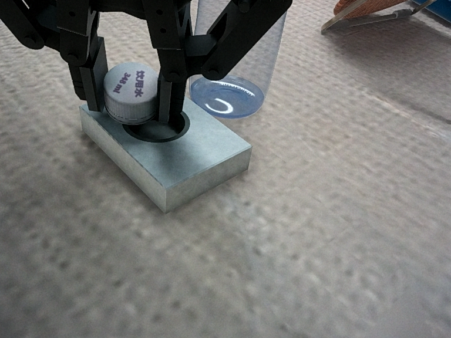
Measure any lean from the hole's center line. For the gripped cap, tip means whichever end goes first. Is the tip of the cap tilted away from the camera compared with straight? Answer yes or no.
yes
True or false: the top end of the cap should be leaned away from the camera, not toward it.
True
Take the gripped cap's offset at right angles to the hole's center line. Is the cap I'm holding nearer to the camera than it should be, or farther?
It's farther than it should be.
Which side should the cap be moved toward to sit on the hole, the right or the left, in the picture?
right
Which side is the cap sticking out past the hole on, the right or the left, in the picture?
left
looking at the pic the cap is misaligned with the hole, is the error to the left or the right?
to the left
